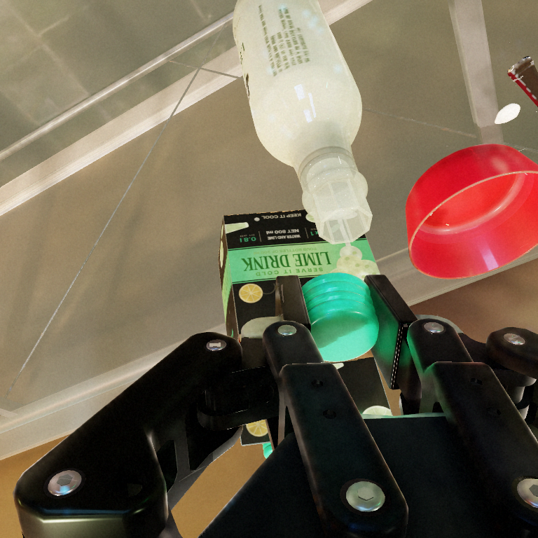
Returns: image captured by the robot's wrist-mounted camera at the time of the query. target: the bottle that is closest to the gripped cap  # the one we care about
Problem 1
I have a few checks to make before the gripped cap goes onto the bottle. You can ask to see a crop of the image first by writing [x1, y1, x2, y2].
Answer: [200, 180, 440, 420]
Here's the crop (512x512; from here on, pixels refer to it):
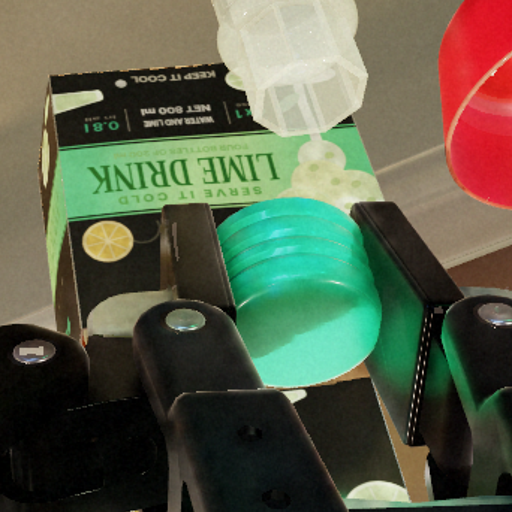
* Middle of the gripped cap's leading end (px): (282, 253)
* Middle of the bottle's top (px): (309, 97)
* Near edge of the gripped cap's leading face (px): (263, 196)
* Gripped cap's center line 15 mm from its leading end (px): (296, 325)
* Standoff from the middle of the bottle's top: 26.3 mm
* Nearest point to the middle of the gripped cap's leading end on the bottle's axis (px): (351, 221)
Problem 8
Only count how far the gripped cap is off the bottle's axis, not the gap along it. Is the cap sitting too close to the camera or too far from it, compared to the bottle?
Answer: Too far
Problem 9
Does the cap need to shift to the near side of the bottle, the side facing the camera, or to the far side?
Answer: near
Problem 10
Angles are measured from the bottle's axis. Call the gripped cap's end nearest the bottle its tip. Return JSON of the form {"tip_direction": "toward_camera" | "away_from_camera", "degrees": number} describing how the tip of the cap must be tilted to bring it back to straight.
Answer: {"tip_direction": "toward_camera", "degrees": 11}
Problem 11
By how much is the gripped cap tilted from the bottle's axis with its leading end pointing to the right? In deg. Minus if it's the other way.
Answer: 3
